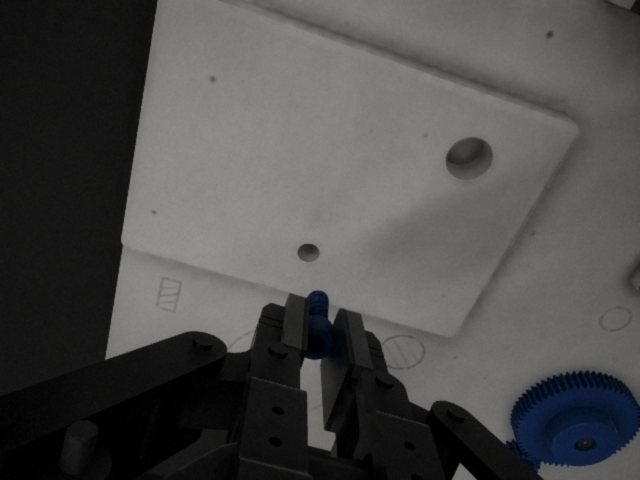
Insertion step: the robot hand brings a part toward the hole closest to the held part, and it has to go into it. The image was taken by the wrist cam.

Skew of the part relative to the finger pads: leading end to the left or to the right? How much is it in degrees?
right, 1°

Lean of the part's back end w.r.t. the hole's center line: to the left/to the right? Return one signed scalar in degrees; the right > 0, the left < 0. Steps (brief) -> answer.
Leading end at (318, 299)
20 mm back along its center line: (315, 330)
If it were straight, that would be at (315, 337)
The difference has a component of 0.6 px to the left
At about 3.02 px/mm, that's 0.6 / 3.02 = 0.2 mm
Its back end leans asin(0.2 / 20) = 1° that way, so its leading end points to the right
So: -1

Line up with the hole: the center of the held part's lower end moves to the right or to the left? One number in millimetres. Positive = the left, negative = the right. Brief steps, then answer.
Leading end at (318, 299), hole at (308, 253)
Gap along the axis ≈ 31.0 mm
Pushed straight in, it lands at (321, 252)
Its miss has a component of 12.5 px to the right
Scale that way ≈ 2.43 px/mm
Offset = 12.5 / 2.43 = 5.1 mm
So: +5.1

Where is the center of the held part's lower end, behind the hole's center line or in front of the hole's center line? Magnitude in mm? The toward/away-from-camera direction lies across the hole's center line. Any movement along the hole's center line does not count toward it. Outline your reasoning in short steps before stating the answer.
Leading end at (318, 299), hole at (308, 253)
Gap along the axis ≈ 31.0 mm
Pushed straight in, it lands at (321, 252)
Its miss has a component of 1.3 px toward the viewer
Scale that way ≈ 2.03 px/mm
Offset = 1.3 / 2.03 = 0.6 mm
So: in front, 0.6 mm

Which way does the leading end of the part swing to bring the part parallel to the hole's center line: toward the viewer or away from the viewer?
toward

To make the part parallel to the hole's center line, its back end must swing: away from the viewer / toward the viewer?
away

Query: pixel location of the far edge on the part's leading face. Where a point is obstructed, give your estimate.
(317, 309)

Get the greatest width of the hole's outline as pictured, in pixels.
22 px

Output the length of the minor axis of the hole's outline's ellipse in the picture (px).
18 px

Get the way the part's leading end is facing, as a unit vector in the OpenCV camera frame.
[0.04, -0.41, 0.91]

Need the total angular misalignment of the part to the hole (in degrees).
8°
